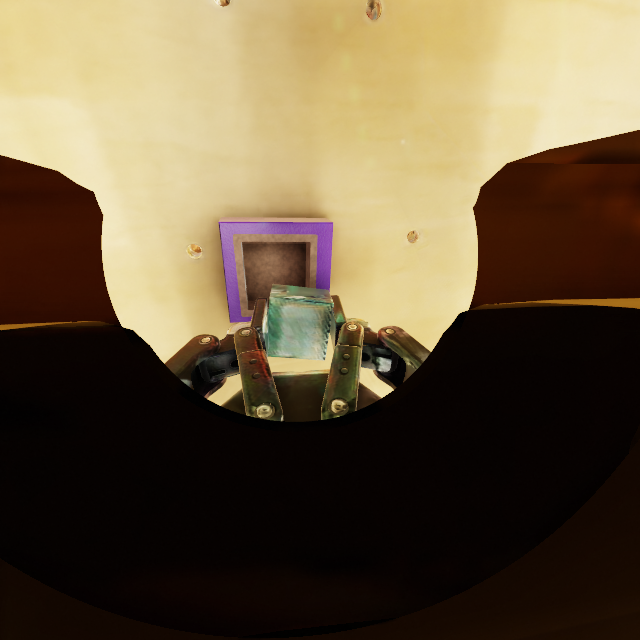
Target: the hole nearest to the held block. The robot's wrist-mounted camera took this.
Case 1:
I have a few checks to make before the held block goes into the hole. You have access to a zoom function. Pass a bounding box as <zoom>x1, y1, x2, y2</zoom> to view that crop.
<zoom>180, 200, 400, 420</zoom>
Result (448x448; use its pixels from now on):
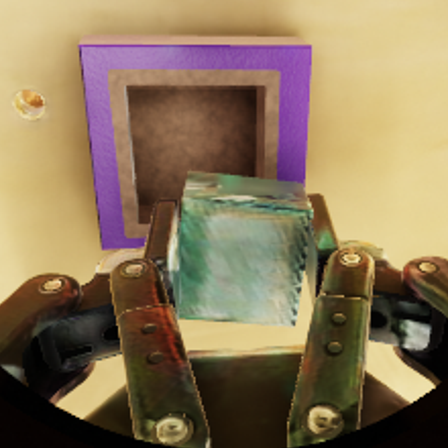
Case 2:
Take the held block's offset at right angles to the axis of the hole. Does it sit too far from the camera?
Yes.
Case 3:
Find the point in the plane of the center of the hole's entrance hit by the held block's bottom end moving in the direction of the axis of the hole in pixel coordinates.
(237, 223)
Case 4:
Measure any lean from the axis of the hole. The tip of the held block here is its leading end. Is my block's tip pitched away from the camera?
Yes.
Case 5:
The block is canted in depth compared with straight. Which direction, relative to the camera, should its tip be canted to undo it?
Toward the camera
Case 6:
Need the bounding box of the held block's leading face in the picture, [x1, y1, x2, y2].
[180, 169, 303, 287]
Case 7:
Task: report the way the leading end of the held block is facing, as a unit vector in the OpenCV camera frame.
[-0.08, -0.42, 0.90]
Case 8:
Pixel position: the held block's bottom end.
(240, 231)
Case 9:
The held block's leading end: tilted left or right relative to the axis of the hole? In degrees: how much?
7.0° right
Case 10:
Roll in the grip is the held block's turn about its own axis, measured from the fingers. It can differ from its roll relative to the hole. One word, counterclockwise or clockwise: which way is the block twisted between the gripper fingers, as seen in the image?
clockwise
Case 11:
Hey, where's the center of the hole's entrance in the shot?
(198, 156)
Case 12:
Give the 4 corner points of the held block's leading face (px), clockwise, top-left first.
(188, 169), (303, 181), (287, 287), (180, 279)
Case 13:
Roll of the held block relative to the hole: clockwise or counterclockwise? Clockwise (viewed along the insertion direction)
clockwise
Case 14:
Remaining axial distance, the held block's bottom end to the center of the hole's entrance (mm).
6.6 mm
